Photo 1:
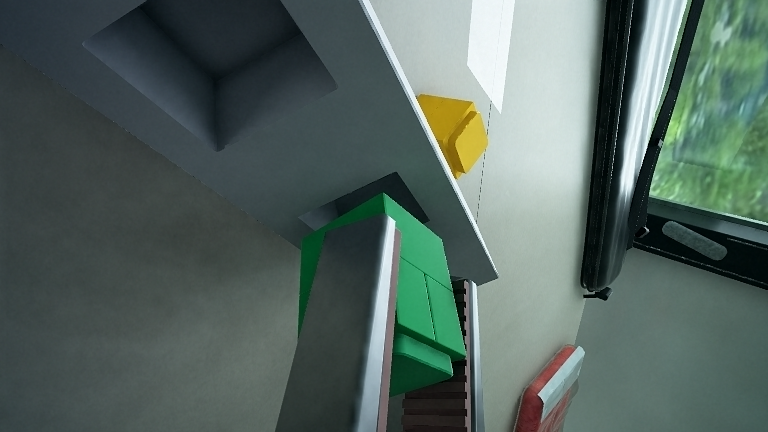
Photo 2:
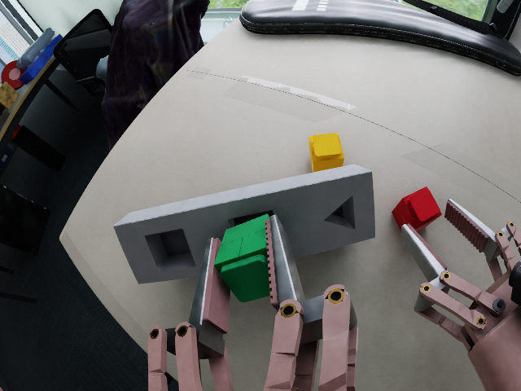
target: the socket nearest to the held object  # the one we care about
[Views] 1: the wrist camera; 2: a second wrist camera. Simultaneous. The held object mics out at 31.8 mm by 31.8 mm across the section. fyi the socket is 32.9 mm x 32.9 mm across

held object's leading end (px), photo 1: (373, 239)
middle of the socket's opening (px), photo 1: (368, 219)
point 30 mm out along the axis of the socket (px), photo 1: (391, 304)
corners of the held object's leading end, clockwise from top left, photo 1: (300, 239), (382, 191), (442, 239), (366, 276)
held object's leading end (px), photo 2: (256, 240)
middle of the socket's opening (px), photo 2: (255, 235)
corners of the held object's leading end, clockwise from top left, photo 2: (225, 229), (267, 213), (286, 250), (246, 263)
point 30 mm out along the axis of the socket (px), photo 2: (257, 256)
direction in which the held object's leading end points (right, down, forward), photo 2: [0.06, -0.39, 0.92]
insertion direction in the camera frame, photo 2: [-0.05, -0.27, 0.96]
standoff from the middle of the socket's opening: 7.6 mm
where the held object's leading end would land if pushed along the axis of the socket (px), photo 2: (256, 235)
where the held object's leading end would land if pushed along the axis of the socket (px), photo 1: (368, 219)
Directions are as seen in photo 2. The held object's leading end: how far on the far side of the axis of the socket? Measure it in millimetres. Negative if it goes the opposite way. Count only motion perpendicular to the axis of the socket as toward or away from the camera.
0.3
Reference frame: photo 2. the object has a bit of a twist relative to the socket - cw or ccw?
ccw
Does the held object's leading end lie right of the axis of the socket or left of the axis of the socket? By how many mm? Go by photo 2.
right, 0.3 mm
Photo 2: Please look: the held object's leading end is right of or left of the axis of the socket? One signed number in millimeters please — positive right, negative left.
0.3
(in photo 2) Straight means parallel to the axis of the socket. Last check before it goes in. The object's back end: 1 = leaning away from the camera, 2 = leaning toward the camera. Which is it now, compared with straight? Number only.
1
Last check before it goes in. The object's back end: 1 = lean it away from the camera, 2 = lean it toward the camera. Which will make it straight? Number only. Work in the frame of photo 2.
2
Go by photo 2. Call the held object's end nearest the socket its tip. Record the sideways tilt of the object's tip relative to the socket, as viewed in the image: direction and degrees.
Right, 6.5°
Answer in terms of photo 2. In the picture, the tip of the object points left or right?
right
